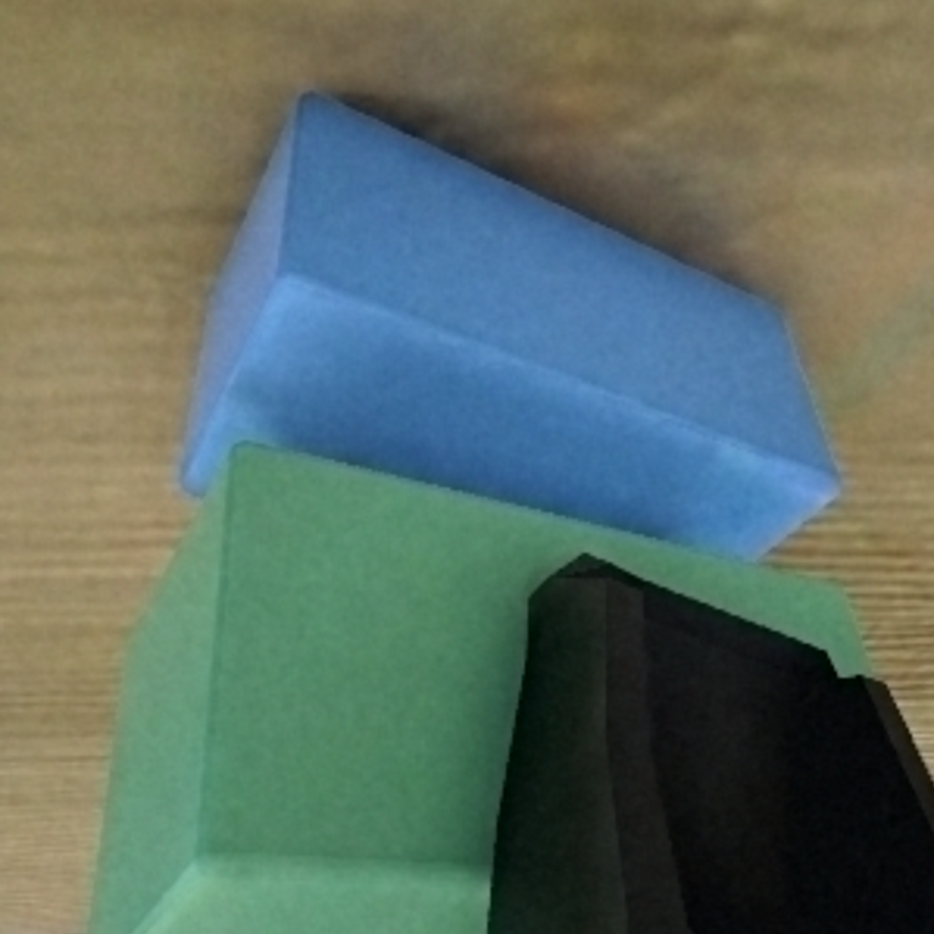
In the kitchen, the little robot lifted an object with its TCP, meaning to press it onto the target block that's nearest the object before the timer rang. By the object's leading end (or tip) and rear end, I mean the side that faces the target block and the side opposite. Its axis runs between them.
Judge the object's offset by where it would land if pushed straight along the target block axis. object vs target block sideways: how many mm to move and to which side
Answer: 3.1 mm, right
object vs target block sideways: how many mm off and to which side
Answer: 3.1 mm, left
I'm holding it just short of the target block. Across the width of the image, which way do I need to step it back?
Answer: To the right.
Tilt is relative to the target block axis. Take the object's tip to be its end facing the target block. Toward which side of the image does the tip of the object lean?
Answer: Left
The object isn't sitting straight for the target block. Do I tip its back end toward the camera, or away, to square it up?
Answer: Toward
